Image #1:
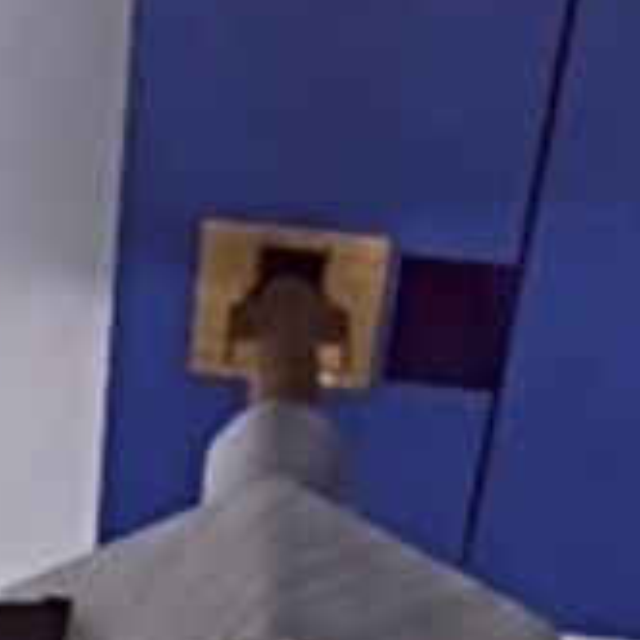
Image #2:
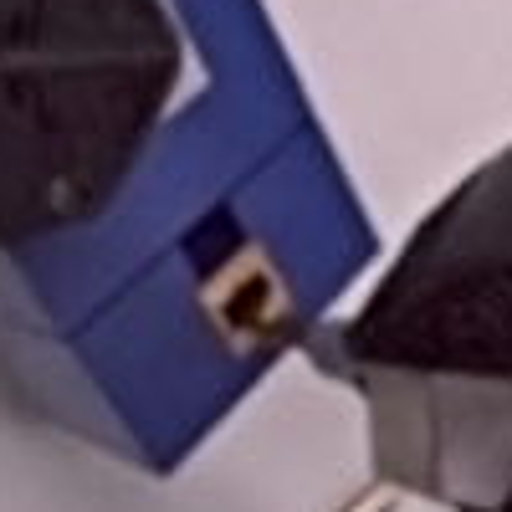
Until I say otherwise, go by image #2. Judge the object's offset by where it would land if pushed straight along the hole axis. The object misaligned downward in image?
Yes

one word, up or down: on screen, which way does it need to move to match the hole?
up

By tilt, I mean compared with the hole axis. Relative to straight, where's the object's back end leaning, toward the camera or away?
It's leaning toward the camera.

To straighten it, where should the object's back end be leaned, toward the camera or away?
It should be leaned away from the camera.

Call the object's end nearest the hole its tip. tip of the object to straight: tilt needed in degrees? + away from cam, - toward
-1.6°

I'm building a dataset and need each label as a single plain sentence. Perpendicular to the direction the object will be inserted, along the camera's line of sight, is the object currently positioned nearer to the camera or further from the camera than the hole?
It is positioned nearer to the camera.

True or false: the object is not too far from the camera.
True

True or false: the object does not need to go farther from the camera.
False

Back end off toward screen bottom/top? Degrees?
Toward screen bottom, 3.9°
